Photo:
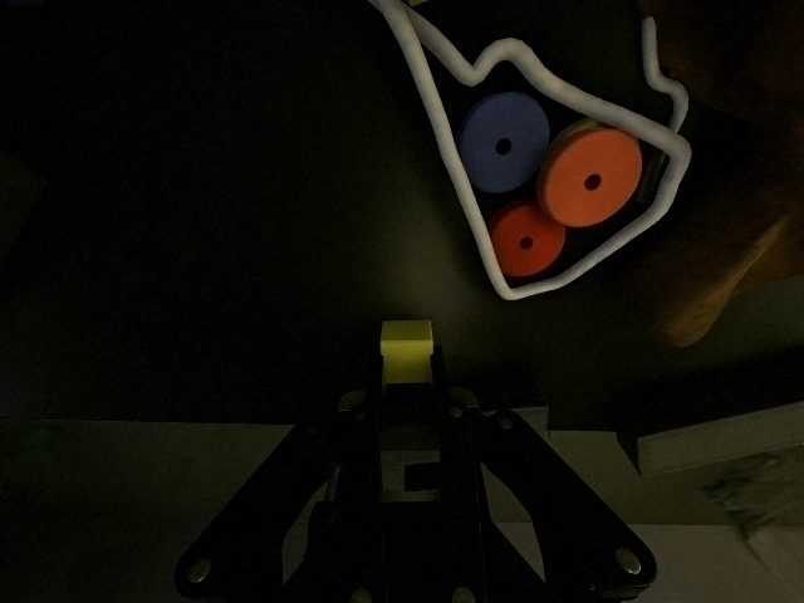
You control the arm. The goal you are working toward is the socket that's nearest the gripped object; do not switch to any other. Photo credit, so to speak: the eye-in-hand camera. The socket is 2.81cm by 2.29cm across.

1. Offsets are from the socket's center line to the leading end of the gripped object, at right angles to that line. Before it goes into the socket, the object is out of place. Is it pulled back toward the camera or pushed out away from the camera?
Pushed out
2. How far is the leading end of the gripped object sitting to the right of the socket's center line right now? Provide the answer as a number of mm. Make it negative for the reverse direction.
+2.6
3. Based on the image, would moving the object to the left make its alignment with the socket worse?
No
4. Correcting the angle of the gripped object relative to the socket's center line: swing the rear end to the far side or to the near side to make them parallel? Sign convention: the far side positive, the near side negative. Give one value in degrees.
-6
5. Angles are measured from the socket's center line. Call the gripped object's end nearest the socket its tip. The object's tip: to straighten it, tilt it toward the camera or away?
Away, by 6°.
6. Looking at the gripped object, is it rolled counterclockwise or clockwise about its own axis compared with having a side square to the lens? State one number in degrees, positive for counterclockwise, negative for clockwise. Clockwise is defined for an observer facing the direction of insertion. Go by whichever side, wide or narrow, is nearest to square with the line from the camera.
-2
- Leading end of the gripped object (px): (408, 371)
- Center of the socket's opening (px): (404, 390)
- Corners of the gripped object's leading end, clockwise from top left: (385, 359), (430, 358), (433, 383), (383, 384)
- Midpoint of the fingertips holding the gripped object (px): (407, 359)
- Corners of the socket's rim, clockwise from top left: (381, 375), (428, 374), (430, 406), (378, 407)
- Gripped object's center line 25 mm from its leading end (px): (406, 334)
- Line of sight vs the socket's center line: 42 deg
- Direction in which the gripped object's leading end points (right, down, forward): [0.04, 0.89, 0.44]
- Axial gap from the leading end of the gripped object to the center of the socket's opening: 6.7 mm
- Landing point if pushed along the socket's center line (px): (408, 379)
